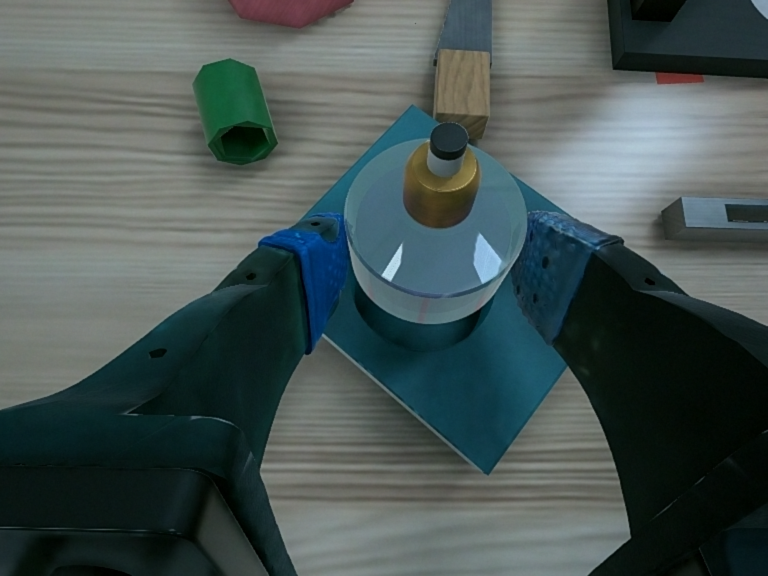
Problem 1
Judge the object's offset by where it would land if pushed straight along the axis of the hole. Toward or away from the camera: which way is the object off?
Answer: Away from the camera
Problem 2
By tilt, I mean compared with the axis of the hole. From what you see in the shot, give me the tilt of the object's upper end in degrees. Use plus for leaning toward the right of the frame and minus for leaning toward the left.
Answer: -2°
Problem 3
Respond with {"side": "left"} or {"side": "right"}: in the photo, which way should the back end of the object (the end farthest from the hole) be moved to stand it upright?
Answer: {"side": "right"}
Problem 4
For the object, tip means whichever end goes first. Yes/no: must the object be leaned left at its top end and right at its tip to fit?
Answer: no
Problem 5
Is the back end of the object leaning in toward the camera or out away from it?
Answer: away
